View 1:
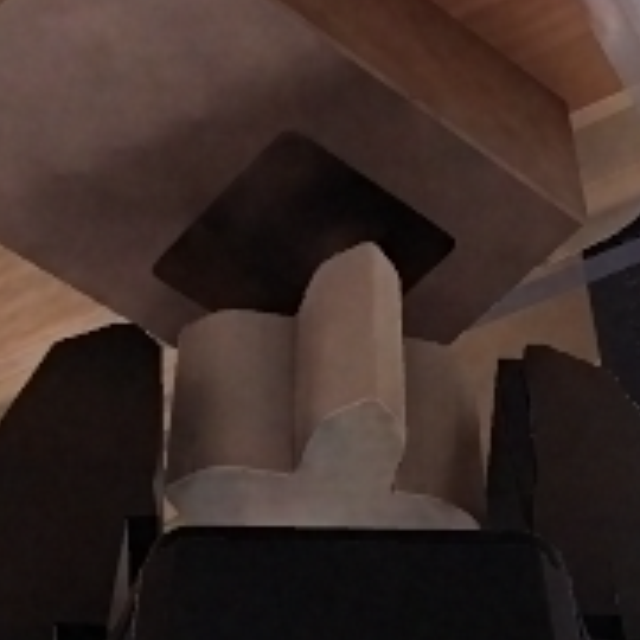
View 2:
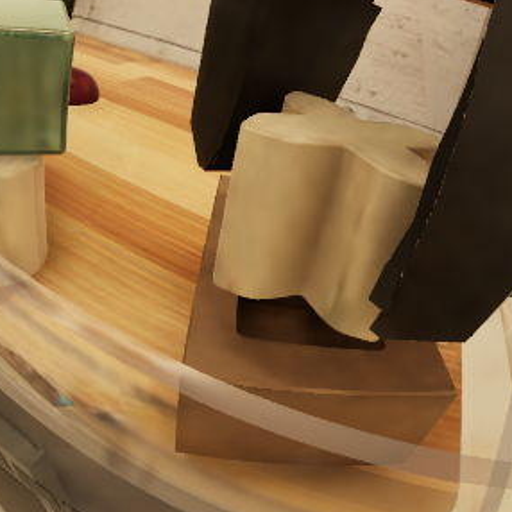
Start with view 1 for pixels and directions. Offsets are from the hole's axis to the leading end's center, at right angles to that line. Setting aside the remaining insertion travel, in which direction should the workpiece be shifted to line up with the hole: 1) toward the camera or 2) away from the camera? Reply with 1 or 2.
1

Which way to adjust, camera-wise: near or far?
Near.

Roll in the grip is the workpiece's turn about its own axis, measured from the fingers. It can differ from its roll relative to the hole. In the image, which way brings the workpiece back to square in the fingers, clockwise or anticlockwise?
clockwise

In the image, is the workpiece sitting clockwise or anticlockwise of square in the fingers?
anticlockwise

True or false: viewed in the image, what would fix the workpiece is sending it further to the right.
False

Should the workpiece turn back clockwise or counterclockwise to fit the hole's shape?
counterclockwise
